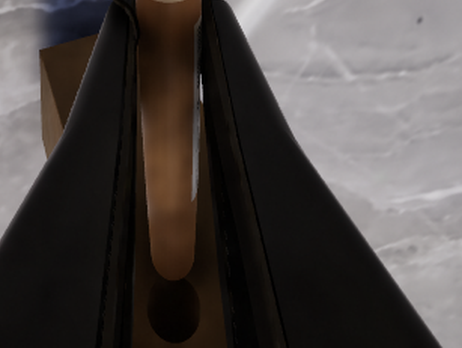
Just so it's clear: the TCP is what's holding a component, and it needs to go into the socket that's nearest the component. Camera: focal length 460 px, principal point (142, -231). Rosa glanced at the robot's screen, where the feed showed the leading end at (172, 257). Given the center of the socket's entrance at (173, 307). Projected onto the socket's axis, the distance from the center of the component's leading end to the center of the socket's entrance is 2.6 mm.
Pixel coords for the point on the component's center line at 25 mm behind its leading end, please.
(171, 178)

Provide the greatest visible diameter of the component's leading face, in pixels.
54

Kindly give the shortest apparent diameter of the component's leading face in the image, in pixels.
41

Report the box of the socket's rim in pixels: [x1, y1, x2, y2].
[146, 274, 200, 343]

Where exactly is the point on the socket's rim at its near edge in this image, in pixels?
(173, 343)

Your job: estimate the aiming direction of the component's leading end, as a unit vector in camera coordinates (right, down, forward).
[0.03, 0.96, 0.28]

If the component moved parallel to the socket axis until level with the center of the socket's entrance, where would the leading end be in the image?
(172, 267)

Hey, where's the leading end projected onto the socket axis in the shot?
(173, 296)

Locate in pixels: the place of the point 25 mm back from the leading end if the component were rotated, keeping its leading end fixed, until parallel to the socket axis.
(172, 156)

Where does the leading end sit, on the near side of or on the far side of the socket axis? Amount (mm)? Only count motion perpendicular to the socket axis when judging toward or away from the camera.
7.2 mm to the far side

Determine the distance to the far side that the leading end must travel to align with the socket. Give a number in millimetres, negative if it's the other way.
-7.2

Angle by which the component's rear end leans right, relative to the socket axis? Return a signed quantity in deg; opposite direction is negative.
-1

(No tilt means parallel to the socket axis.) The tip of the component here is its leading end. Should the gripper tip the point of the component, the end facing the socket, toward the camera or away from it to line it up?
Toward the camera

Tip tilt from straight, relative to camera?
11° away from the camera.

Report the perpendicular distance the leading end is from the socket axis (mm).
7.2

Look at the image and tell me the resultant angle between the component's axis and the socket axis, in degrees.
11
